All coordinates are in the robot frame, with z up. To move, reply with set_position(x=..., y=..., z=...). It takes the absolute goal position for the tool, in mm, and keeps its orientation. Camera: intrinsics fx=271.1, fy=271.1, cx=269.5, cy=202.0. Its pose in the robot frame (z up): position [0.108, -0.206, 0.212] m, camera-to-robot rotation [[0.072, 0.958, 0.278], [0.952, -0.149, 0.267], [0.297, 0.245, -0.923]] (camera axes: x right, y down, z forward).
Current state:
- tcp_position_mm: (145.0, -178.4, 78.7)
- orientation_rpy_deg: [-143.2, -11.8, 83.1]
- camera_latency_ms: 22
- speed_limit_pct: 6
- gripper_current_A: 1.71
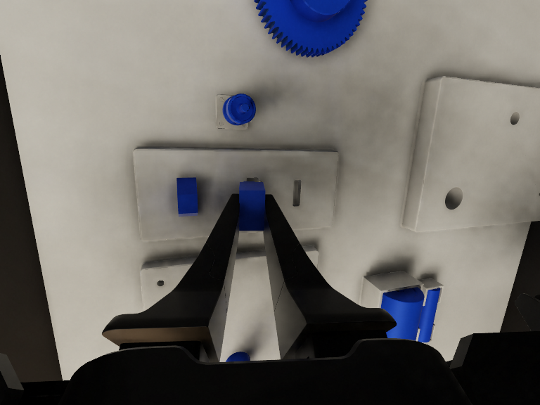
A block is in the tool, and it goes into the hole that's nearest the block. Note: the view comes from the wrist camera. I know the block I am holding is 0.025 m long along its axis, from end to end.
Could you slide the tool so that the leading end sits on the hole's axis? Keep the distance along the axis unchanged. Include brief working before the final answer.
Now at (145.0, -178.4, 78.7)
Move by (-0.1, 3.0, 0.0)
x: 145.0 - 0.1 = 144.9
y: -178.4 + 3.0 = -175.4
z: 78.7 + 0.0 = 78.7
So: set_position(x=144.9, y=-175.4, z=78.7)
